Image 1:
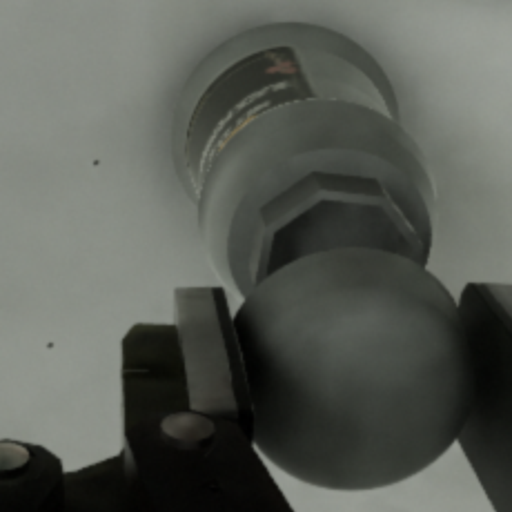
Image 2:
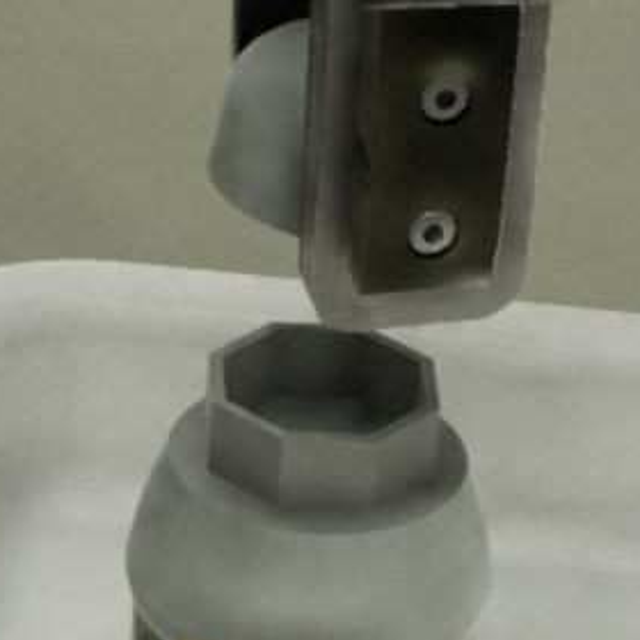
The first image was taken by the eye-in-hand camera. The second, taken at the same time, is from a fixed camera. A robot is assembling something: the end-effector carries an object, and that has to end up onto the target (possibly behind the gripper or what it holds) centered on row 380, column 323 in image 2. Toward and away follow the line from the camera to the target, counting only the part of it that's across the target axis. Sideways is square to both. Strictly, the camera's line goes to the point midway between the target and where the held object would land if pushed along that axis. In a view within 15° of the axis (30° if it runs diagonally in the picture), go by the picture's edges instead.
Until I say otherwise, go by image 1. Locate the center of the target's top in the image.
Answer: (337, 267)

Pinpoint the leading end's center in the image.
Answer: (343, 356)

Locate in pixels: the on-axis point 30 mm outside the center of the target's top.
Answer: (375, 359)

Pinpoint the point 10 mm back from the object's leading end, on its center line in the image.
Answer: (358, 396)

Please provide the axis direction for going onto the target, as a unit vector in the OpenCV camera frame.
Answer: [0.05, -0.39, 0.92]

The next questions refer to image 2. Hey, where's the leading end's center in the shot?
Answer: (362, 175)

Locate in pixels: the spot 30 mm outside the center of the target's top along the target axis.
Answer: (342, 123)

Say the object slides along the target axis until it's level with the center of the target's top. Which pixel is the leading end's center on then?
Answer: (345, 396)

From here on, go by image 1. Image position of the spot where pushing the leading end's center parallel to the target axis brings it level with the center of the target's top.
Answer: (315, 277)

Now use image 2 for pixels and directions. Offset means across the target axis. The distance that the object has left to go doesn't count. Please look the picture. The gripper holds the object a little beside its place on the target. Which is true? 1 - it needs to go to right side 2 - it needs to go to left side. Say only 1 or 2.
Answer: 2

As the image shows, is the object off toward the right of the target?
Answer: Yes

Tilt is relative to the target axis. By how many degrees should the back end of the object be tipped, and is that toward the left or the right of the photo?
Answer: 1.7°, toward the left.

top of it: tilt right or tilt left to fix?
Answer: left

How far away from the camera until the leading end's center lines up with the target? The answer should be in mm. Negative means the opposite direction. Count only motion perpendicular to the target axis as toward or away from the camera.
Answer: 2.7

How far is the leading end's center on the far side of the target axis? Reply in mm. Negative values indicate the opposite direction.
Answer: -2.7

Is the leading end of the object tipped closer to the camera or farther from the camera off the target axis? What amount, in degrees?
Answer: 1.4 degrees closer

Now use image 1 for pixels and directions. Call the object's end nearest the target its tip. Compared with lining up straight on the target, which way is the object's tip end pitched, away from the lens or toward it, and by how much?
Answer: Toward the lens, 2.2°
